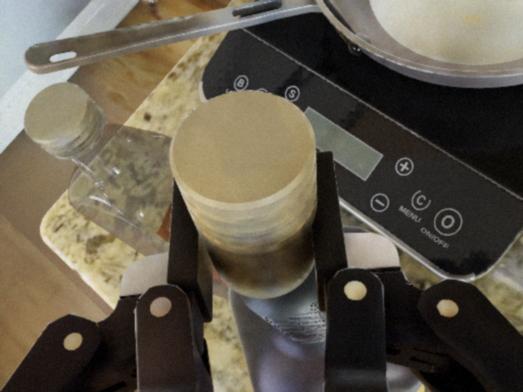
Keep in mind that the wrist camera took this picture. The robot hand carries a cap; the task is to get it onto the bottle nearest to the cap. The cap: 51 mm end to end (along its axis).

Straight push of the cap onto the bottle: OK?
No. Swing the cap's top 9° left and 8° down in the image, pivoting on its lower end. Move the cap 2.2 mm down in the image. Then push it straight on.

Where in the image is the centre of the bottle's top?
[278, 271]

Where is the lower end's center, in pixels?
[264, 249]

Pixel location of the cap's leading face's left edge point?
[212, 249]

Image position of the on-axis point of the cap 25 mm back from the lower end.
[254, 205]

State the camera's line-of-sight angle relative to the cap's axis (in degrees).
26°

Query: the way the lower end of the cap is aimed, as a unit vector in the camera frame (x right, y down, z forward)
[0.10, 0.52, 0.85]

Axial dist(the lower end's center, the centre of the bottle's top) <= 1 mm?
No

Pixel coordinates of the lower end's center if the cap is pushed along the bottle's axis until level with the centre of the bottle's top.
[277, 265]
